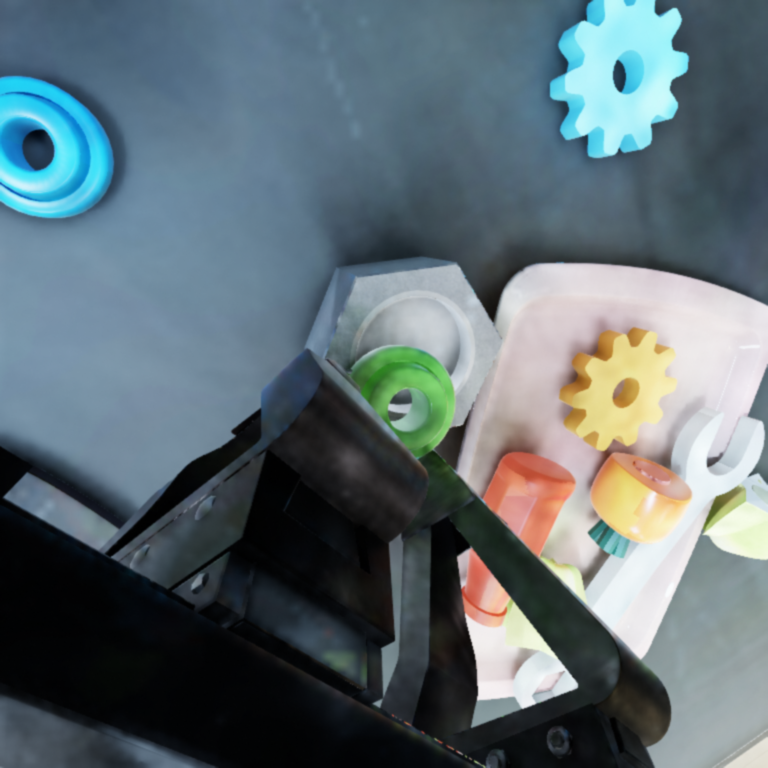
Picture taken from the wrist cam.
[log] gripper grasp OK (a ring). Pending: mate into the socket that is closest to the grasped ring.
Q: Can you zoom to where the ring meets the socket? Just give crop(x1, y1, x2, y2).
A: crop(200, 220, 550, 570)
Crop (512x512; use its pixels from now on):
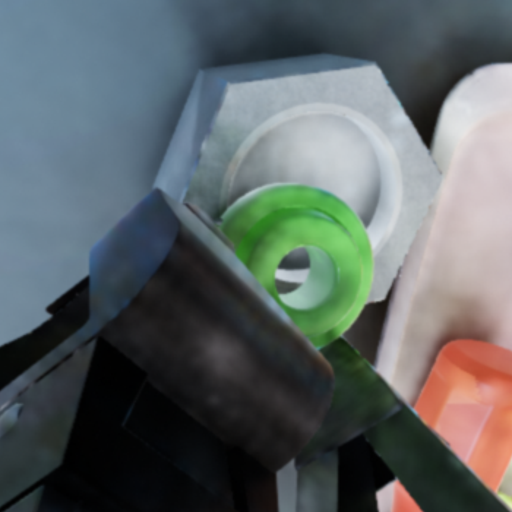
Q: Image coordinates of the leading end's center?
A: (282, 266)
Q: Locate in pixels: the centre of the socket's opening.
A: (314, 201)
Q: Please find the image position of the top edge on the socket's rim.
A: (316, 110)
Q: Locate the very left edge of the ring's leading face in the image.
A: (200, 276)
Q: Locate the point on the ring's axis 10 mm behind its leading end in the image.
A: (300, 275)
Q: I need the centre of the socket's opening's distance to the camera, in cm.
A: 14.5 cm
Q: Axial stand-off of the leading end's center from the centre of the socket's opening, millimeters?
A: 8.6 mm
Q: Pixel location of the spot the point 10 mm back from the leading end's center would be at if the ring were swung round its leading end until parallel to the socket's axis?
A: (298, 284)
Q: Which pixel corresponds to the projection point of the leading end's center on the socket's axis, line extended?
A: (328, 212)
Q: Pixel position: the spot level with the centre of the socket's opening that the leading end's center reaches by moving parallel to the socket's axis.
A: (271, 252)
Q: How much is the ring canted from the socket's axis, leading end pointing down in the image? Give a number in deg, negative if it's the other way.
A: 10
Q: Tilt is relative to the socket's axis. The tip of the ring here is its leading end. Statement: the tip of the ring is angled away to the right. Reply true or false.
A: false
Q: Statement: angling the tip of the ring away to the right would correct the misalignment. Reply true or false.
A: true
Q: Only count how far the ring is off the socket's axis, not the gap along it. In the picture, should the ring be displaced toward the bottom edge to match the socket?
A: No
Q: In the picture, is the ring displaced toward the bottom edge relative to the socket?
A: Yes
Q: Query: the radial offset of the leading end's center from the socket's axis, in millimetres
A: 14.7
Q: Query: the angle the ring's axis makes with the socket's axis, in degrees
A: 10
